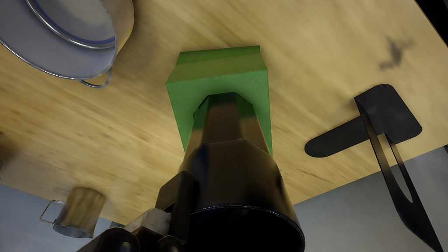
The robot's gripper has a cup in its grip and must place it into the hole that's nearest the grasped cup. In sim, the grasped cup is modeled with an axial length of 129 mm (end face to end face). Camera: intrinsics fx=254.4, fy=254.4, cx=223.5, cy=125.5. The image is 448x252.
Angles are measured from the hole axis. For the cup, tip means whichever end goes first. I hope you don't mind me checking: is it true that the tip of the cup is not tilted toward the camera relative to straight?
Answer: No
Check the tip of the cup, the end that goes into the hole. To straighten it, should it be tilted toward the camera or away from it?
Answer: Away from it
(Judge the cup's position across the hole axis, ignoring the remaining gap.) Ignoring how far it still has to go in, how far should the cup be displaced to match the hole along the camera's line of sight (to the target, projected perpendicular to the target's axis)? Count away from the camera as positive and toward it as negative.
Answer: +6 mm
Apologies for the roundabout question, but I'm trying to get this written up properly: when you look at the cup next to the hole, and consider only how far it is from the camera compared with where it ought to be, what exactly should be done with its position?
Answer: Move it farther from the camera
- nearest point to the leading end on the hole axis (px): (225, 123)
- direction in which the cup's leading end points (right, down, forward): [-0.01, -0.57, 0.82]
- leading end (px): (226, 117)
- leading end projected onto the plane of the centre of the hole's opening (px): (225, 116)
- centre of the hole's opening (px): (225, 121)
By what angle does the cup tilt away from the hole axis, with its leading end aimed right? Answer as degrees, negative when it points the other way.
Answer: -1
